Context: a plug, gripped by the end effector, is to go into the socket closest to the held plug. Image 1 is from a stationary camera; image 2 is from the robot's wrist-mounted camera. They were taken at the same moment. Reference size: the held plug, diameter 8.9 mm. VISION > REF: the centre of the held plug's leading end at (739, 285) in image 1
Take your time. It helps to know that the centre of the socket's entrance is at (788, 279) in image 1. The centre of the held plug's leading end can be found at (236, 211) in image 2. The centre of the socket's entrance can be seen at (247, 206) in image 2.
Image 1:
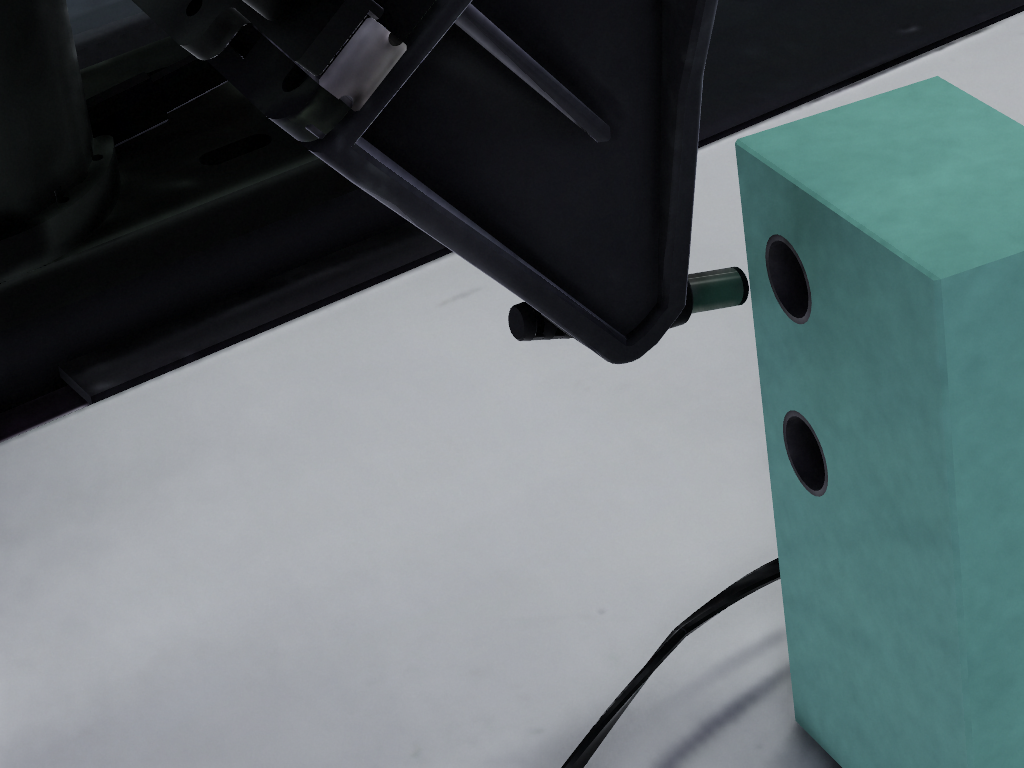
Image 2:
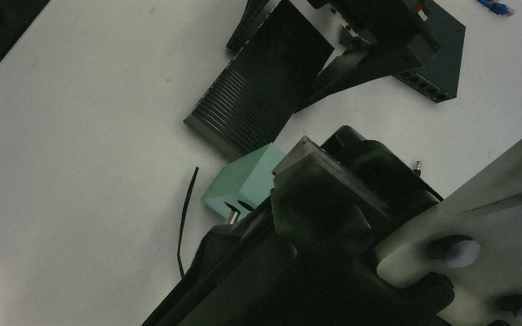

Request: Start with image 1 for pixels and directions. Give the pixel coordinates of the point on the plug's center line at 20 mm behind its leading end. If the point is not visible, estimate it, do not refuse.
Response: (617, 306)
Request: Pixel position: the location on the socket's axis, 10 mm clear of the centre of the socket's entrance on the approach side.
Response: (725, 300)
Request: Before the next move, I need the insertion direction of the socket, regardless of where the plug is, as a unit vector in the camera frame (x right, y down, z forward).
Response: [0.90, -0.30, 0.30]
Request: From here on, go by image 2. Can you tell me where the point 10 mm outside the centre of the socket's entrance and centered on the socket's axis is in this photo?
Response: (237, 221)
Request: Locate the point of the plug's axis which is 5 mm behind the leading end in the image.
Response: (232, 219)
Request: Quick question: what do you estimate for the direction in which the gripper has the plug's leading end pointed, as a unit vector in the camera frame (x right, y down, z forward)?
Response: [0.36, -0.79, 0.49]
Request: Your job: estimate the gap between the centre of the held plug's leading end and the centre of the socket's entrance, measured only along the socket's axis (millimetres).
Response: 6
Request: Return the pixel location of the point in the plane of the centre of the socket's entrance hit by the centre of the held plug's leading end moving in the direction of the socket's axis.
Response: (241, 203)
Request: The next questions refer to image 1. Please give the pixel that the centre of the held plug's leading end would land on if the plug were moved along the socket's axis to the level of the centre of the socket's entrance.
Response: (775, 273)
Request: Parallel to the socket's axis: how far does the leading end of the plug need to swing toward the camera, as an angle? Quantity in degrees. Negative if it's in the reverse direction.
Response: 10
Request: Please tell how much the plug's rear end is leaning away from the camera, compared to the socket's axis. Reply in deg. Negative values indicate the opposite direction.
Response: -10
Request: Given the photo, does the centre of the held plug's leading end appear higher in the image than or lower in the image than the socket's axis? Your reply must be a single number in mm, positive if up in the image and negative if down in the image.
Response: 1
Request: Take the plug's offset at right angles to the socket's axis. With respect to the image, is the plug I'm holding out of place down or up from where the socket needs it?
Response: up
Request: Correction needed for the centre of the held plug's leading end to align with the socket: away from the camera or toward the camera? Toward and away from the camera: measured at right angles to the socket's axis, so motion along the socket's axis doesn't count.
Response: toward
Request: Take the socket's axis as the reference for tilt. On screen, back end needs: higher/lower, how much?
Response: Lower, 7°
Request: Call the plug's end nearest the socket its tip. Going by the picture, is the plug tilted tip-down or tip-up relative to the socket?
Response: tip-down
